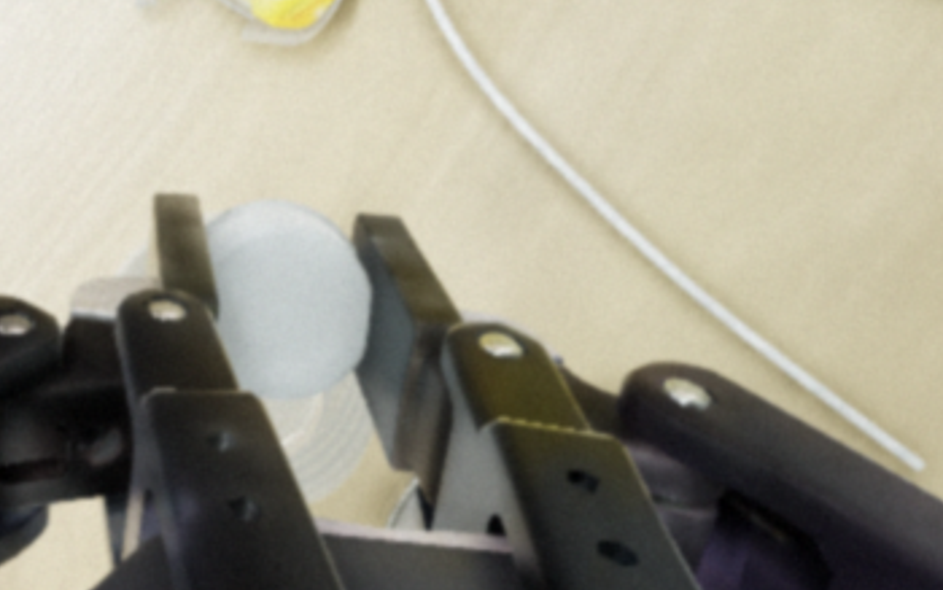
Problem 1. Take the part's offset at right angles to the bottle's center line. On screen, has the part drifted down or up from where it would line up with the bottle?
Up
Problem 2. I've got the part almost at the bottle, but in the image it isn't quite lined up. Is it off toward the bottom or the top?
top
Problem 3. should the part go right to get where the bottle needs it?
no
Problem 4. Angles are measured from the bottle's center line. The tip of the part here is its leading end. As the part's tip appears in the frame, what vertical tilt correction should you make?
Tip tilted down
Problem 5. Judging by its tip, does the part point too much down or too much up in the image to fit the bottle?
up
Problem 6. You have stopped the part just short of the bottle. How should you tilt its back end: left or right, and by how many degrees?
Left, 4°
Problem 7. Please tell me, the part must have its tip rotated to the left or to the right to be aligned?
To the right.
